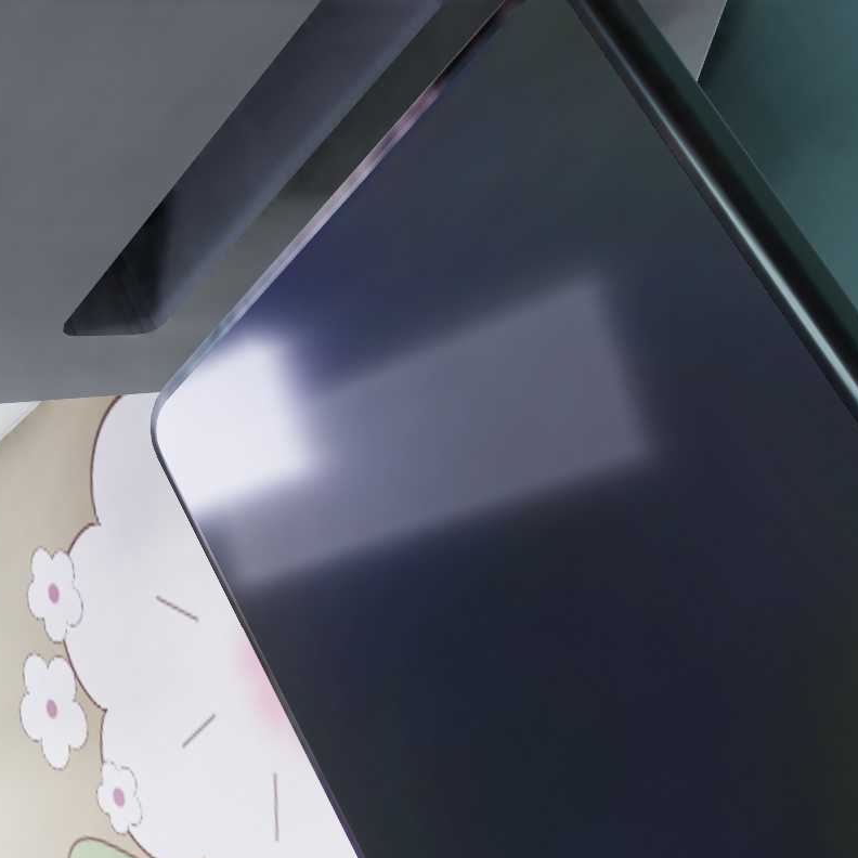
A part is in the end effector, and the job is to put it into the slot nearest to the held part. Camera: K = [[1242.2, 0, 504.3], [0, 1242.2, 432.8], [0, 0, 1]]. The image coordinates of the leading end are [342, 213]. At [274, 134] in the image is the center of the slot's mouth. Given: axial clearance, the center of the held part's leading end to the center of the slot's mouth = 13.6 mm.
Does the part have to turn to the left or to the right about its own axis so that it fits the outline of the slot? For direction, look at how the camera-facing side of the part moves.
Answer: Left
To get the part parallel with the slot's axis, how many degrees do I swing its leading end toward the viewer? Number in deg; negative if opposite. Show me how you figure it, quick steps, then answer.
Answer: If it were straight, the part would be seen about 63° from end-on
It's seen about 62° from end-on
Its rear end leans 63 - 62 = 1° toward the viewer, so its leading end points away from the viewer
Answer: 1
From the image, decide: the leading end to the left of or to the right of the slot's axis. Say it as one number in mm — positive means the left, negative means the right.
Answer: -2.5
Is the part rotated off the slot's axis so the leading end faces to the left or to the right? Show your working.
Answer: Leading end at [342, 213]
50 mm back along its center line: [600, 655]
If it were straight, that would be at [578, 668]
The difference has a component of 25.5 px to the right
At about 11.31 px/mm, that's 25.5 / 11.31 = 2.3 mm
Its rear end leans asin(2.3 / 50) = 3° that way, so its leading end points to the left
Answer: Left
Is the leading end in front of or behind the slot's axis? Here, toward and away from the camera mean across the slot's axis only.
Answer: In front
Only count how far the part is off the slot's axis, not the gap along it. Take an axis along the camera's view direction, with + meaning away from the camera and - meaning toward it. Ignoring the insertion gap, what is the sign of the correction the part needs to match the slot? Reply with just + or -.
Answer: +
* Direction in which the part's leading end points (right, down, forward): [-0.49, -0.83, 0.27]
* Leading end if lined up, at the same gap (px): [328, 240]
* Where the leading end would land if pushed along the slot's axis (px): [286, 105]
